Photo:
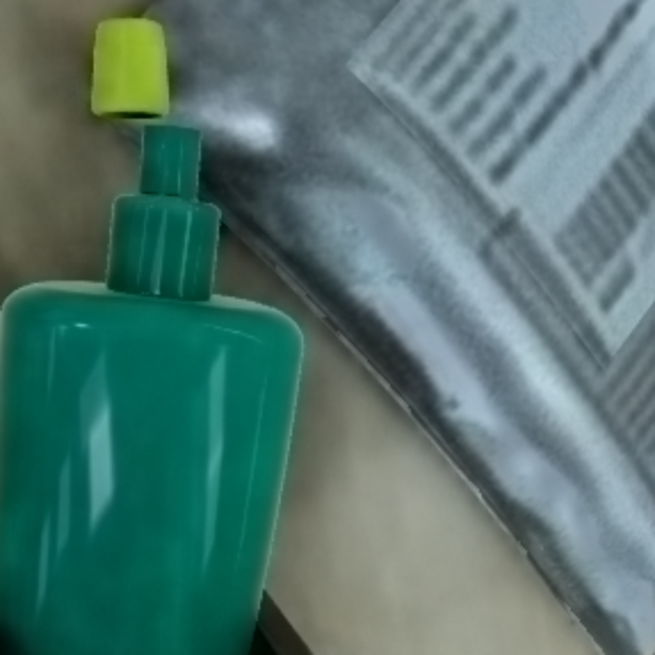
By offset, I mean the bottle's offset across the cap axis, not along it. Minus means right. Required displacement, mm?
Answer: 6.3 mm
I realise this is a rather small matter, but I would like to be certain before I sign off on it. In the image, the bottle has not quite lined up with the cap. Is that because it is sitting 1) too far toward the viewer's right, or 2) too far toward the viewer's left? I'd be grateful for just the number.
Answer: 1
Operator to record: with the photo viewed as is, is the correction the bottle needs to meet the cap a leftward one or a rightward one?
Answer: Leftward
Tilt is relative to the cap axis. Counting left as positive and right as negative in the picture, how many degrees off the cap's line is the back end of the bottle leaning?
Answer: 4°
